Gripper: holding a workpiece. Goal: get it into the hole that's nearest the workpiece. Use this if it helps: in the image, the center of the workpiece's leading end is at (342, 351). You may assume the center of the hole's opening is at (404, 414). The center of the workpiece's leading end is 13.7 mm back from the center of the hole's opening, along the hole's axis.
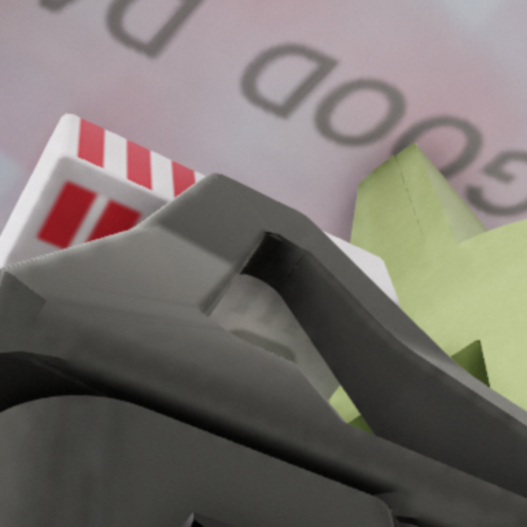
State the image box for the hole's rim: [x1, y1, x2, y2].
[327, 337, 490, 491]
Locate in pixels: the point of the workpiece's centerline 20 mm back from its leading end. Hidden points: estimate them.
(211, 296)
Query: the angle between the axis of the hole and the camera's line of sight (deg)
61.3 degrees
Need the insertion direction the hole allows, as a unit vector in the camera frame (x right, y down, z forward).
[0.65, 0.68, 0.33]
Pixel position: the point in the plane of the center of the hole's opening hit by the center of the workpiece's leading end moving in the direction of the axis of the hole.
(404, 417)
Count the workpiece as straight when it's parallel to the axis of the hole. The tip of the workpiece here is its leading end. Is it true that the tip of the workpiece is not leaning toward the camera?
Yes
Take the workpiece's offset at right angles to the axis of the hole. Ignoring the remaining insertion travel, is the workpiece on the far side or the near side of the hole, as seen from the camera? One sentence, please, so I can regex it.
It is on the near side.
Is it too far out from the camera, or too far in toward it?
Too far in toward the camera, 0.7 mm.
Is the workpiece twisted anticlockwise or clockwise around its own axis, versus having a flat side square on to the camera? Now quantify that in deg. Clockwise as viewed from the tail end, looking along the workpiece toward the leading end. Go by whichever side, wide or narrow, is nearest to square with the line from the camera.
clockwise, 29.6 degrees
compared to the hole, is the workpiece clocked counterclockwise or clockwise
counterclockwise
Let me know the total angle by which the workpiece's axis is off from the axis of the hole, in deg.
22.0 degrees
